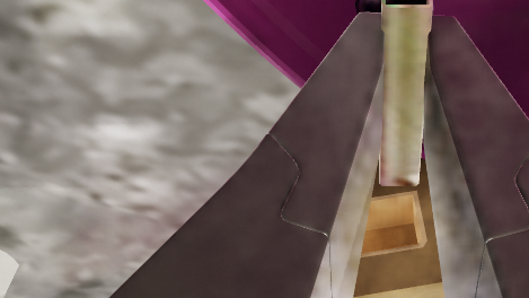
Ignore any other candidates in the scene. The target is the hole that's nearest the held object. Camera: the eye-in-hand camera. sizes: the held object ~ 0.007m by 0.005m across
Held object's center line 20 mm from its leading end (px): [401, 110]
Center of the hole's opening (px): [384, 224]
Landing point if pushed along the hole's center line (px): [400, 196]
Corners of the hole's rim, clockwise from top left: [346, 205], [412, 194], [423, 243], [353, 255]
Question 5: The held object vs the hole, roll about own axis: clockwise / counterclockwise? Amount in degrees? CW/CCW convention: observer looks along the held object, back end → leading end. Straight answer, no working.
9 degrees clockwise
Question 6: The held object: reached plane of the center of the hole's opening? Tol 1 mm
No
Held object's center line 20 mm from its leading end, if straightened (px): [395, 106]
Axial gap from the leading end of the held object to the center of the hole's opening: 7.6 mm
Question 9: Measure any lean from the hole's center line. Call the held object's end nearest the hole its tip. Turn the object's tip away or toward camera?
toward
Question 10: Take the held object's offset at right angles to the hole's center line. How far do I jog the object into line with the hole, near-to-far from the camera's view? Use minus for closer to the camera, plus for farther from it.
-5.7 mm
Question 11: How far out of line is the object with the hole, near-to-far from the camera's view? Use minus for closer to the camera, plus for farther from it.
+5.7 mm
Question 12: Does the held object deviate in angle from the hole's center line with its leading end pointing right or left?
Left
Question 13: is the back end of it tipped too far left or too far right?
right
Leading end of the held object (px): [398, 173]
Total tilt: 4 degrees
